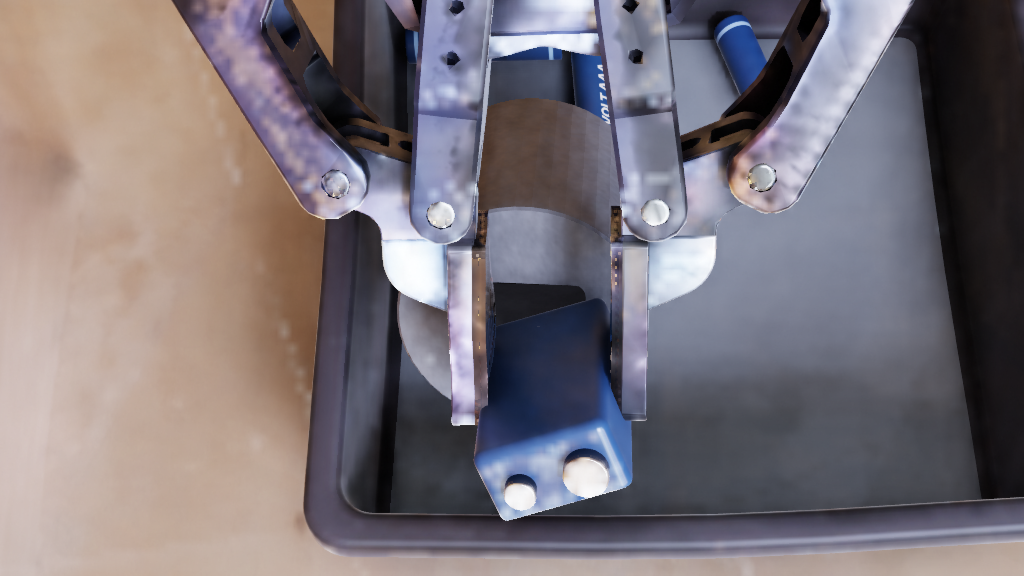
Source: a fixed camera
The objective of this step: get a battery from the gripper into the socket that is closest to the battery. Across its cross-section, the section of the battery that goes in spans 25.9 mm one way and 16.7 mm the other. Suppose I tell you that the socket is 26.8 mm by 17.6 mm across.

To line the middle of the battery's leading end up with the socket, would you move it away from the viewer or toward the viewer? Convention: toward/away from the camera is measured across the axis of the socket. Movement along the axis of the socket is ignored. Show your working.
Leading end at (560, 340), socket at (522, 319)
Gap along the axis ≈ 4.5 mm
Pushed straight in, it lands at (560, 328)
Its miss has a component of 5.7 px away from the viewer
Scale that way ≈ 4.12 px/mm
Offset = 5.7 / 4.12 = 1.4 mm
Answer: Toward
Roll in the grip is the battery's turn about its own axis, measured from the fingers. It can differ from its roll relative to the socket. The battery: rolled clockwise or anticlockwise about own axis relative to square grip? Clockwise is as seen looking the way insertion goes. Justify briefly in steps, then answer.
Across its leading end, its midline runs from (503, 356) to (617, 324)
Square in the fingers, that would run from (499, 340) to (620, 340)
So it's rolled about 18° anticlockwise
Answer: Anticlockwise
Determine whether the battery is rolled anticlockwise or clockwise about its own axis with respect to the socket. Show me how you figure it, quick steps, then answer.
Across its leading end, its midline runs from (503, 356) to (617, 324)
Matched to the socket, that would run from (499, 339) to (620, 342)
So it's rolled about 20° anticlockwise
Answer: Anticlockwise
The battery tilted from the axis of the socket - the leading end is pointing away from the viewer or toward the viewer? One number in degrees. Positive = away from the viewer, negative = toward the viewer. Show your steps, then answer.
Leading end at (560, 340)
30 mm back along its center line: (556, 424)
If it were straight, that would be at (554, 425)
The difference has a component of 1.4 px toward the viewer
At about 4.34 px/mm, that's 1.4 / 4.34 = 0.3 mm
Its tail end leans asin(0.3 / 30) = 1° that way, so its leading end points away from the viewer
Answer: +1
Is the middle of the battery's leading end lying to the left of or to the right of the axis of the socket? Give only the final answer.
Right
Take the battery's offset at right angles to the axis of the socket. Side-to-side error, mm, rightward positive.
8.1 mm
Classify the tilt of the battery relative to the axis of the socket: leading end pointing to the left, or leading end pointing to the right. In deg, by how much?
1° left
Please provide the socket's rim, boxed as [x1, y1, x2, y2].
[457, 280, 587, 357]
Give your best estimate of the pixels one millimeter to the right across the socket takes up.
4.9
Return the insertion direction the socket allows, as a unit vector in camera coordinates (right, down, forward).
[0.06, -0.51, 0.86]
